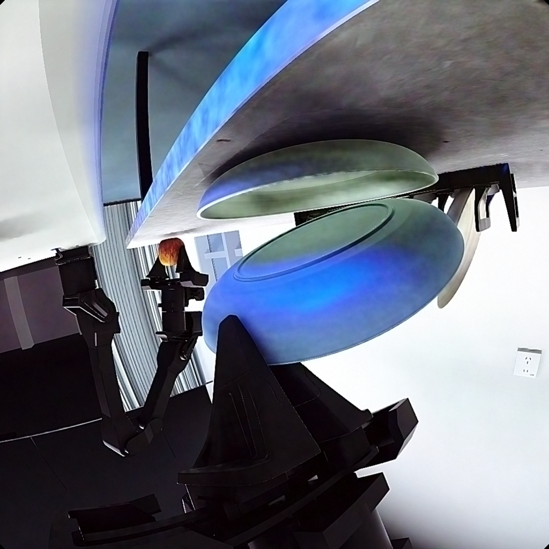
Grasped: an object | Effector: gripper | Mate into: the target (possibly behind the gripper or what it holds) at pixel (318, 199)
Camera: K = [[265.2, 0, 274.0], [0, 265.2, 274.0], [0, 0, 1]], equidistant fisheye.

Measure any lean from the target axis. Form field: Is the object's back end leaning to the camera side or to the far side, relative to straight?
The back end leans 12° to the far side.
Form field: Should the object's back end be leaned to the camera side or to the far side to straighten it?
The back end should be leaned 12° to the camera side.
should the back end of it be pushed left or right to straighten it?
left
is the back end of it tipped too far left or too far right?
right
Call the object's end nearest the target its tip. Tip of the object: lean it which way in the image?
Right
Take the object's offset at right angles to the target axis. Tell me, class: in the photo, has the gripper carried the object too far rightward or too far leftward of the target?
It has carried it too far leftward.
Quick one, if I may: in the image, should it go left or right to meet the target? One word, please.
right
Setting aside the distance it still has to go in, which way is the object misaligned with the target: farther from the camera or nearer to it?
Nearer
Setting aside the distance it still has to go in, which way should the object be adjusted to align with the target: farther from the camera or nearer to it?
Farther
